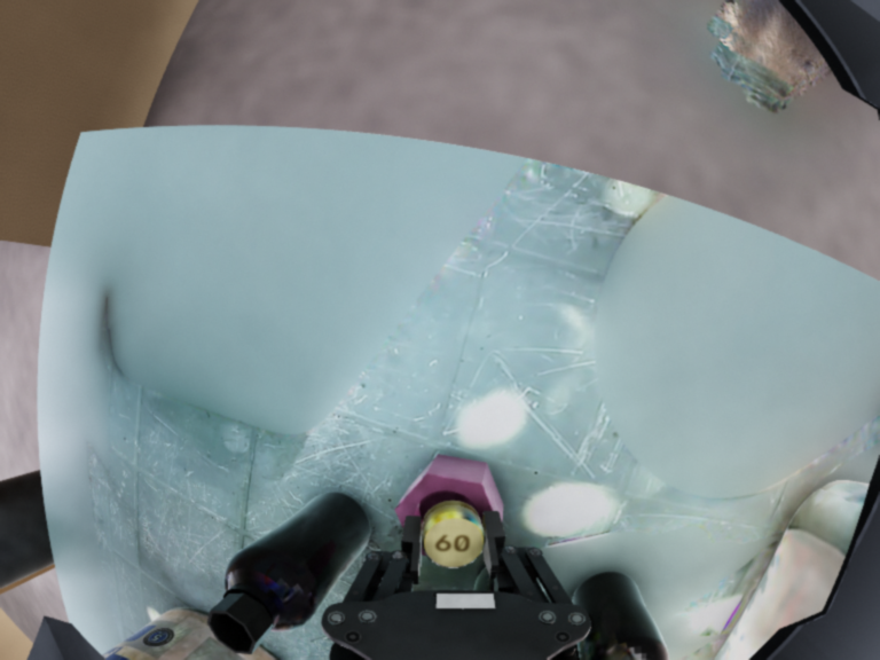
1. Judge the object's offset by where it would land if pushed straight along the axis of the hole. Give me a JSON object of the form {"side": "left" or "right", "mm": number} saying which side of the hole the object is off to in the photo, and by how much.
{"side": "right", "mm": 3.0}
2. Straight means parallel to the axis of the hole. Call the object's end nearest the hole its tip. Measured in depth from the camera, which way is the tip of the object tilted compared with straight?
Away from the camera
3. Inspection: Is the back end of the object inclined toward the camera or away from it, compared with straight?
The back end is inclined 3° toward the camera.
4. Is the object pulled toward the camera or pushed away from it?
pulled
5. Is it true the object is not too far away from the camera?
Yes
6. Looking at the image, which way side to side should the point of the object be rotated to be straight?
Right
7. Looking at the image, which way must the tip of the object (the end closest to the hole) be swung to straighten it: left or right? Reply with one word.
right
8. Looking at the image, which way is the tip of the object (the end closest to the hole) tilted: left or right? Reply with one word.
left
